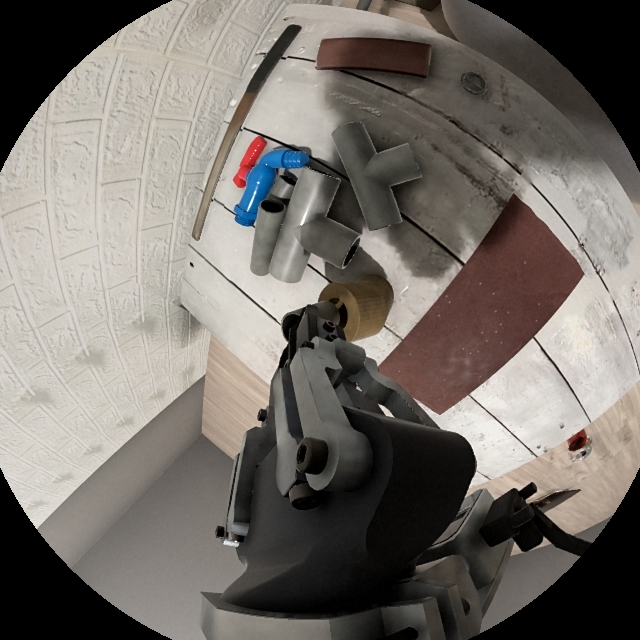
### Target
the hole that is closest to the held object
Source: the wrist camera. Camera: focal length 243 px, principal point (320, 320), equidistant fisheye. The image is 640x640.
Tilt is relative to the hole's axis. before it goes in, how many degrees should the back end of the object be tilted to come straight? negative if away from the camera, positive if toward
-20.4°
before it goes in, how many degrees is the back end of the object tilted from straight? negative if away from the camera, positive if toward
+20.4°
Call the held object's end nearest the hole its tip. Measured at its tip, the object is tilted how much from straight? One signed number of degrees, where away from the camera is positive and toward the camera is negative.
+20.4°
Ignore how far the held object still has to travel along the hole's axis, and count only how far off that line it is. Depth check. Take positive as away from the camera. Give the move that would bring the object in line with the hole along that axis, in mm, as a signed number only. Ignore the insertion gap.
-3
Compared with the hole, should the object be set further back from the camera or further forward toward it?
Further forward
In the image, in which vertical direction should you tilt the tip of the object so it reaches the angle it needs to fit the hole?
Down
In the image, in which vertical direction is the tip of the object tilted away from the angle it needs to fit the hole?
Up
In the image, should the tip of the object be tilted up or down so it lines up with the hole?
down
